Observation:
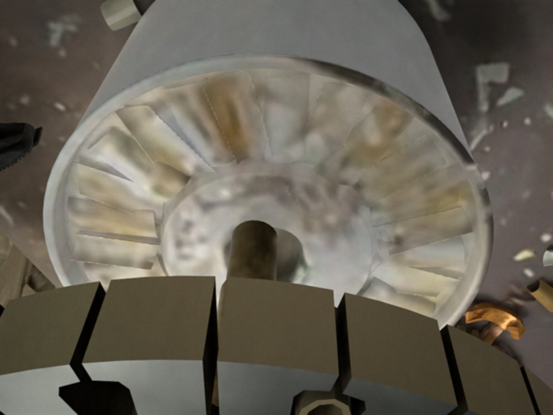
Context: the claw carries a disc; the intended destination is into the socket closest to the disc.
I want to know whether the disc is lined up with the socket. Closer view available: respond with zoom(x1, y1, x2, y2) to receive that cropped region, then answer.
zoom(90, 60, 430, 400)
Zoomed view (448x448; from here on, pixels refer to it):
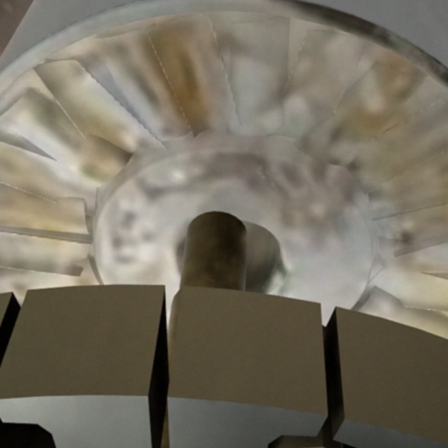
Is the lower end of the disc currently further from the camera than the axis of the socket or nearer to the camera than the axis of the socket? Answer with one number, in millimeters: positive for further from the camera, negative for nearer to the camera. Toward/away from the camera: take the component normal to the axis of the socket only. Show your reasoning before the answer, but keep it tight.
Leading end at [217, 233], socket at [232, 262]
Gap along the axis ≈ 3.3 mm
Pushed straight in, it lands at [218, 223]
Its miss has a component of 37.4 px nearer to the camera
Scale that way ≈ 3.28 px/mm
Offset = 37.4 / 3.28 = 11.4 mm
So: -11.4
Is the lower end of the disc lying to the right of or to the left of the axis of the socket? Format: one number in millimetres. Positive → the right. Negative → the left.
-4.0
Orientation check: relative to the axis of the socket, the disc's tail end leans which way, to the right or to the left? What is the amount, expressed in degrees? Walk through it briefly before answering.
Leading end at [217, 233]
30 mm back along its center line: [207, 339]
If it were straight, that would be at [206, 339]
The difference has a component of 1.6 px to the right
At about 5.34 px/mm, that's 1.6 / 5.34 = 0.3 mm
Its tail end leans asin(0.3 / 30) = 1° that way, so its leading end points to the left
So: 1° right
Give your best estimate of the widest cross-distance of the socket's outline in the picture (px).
109
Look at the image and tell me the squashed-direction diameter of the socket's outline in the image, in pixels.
79
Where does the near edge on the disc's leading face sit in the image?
[219, 210]
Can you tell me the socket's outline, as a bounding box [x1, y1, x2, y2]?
[178, 220, 287, 300]
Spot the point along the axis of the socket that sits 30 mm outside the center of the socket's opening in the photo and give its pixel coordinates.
[224, 366]
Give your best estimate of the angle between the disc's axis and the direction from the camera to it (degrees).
41
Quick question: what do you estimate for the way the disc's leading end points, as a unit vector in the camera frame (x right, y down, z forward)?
[0.03, -0.62, 0.78]
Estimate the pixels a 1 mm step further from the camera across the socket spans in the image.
3.2
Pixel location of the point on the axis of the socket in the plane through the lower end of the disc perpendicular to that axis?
[231, 272]
